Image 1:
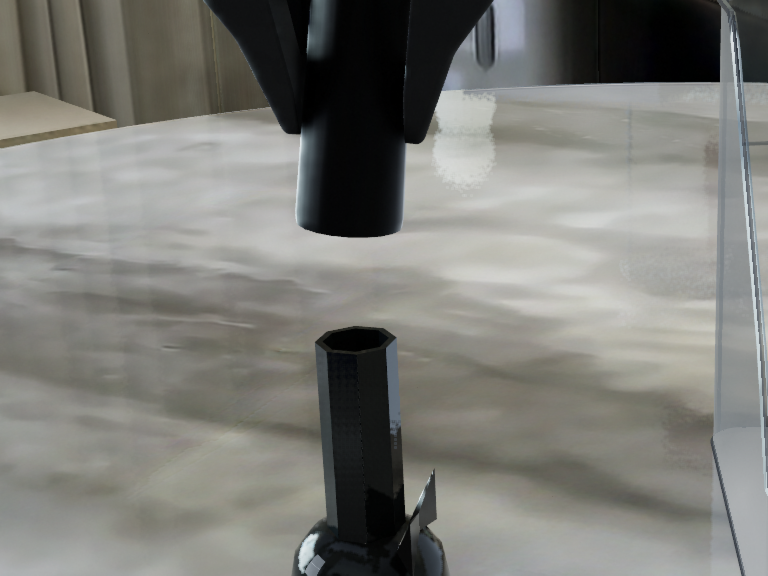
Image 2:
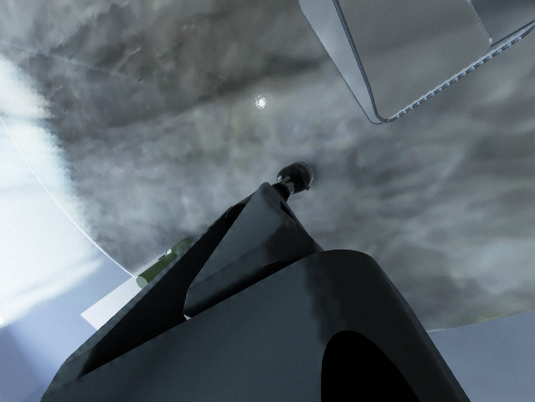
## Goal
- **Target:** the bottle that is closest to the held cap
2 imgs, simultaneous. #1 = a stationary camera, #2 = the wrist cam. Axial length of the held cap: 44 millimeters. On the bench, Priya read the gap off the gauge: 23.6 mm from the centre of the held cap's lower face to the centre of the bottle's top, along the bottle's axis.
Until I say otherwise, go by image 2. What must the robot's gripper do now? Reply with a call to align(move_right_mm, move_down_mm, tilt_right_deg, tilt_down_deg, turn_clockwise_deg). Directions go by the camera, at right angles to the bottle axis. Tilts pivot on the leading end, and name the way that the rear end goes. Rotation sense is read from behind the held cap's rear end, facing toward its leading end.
align(0.1, 0.3, -4, 5, 0)
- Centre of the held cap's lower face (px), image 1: (349,223)
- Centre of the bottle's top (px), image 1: (355,339)
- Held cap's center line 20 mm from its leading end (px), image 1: (354,120)
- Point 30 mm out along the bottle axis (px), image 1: (346,191)
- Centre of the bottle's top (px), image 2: (279,193)
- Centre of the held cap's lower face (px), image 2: (269,202)
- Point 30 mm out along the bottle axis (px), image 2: (266,205)
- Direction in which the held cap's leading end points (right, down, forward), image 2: [0.24, -0.21, 0.95]
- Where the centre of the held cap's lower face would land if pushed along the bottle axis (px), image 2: (279,192)
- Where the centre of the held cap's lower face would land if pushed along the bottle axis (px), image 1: (356,339)
